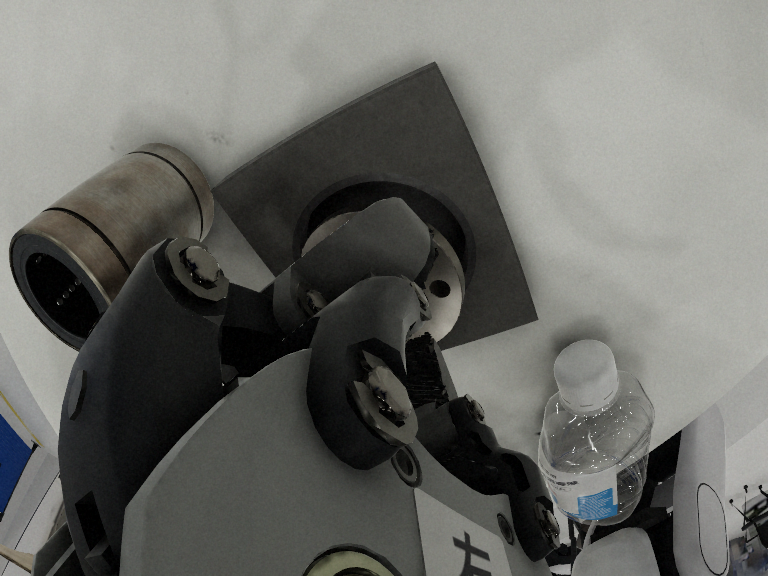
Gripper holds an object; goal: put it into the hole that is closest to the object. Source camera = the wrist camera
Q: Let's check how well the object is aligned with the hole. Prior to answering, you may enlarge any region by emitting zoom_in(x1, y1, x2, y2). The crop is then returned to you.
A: zoom_in(200, 100, 470, 370)
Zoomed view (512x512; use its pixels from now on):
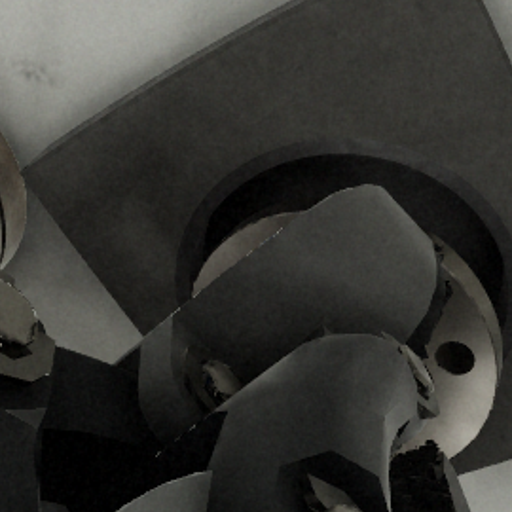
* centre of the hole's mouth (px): (346, 304)
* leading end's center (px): (345, 341)
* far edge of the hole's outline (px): (330, 421)
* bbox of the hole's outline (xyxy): [190, 153, 507, 422]
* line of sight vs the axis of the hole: 34 degrees
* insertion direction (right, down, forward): [0.08, -0.61, 0.79]
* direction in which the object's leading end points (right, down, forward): [0.29, -0.58, 0.76]
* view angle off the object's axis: 39 degrees
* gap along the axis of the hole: 10.8 mm
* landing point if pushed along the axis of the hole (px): (350, 307)
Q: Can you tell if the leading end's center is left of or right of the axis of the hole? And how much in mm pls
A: right, 0.7 mm
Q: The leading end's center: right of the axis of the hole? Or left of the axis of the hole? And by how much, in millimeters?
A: right, 0.7 mm
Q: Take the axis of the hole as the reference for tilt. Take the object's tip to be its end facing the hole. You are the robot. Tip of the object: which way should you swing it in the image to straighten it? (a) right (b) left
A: b
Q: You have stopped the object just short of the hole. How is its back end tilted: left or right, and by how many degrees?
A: Left, 12°
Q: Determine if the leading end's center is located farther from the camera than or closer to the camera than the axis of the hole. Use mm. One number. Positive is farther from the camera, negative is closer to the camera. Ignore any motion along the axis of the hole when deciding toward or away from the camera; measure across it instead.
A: +0.6
